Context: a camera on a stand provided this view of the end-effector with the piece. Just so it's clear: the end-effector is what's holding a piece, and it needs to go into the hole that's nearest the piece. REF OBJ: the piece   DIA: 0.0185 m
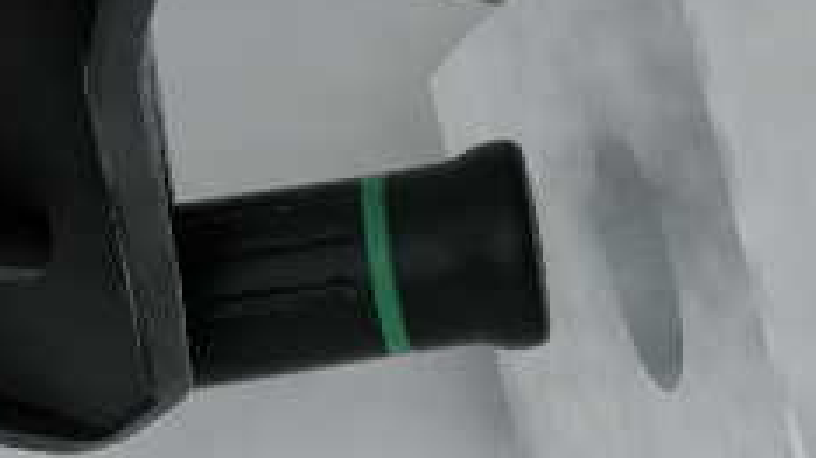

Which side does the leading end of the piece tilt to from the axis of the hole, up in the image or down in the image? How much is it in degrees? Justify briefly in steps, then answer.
Leading end at (540, 240)
30 mm back along its center line: (203, 293)
If it were straight, that would be at (205, 320)
The difference has a component of 27.2 px up in the image
At about 11.53 px/mm, that's 27.2 / 11.53 = 2.4 mm
Its tail end leans asin(2.4 / 30) = 5° that way, so its leading end points down in the image
Answer: 5 degrees down
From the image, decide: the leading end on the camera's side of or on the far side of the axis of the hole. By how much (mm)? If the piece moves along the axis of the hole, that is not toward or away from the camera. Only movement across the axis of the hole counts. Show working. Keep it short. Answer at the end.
Leading end at (540, 240), hole at (638, 261)
Gap along the axis ≈ 5.6 mm
Pushed straight in, it lands at (601, 225)
Its miss has a component of 27.4 px away from the camera
Scale that way ≈ 2.62 px/mm
Offset = 27.4 / 2.62 = 10.5 mm
Answer: 10.5 mm to the far side
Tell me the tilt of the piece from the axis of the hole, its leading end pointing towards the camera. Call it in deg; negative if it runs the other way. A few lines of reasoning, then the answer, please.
If it were straight, the piece would be seen about 79° from end-on
It's seen about 92° from end-on
Its tail end leans 92 - 79 = 13° away from the camera, so its leading end points towards the camera
Answer: 13
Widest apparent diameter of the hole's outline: 269 px
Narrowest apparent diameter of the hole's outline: 62 px
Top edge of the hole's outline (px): (606, 130)
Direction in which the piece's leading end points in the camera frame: [0.99, -0.15, -0.07]
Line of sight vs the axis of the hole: 77 degrees
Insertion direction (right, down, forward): [0.96, -0.23, 0.16]
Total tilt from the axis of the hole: 14 degrees
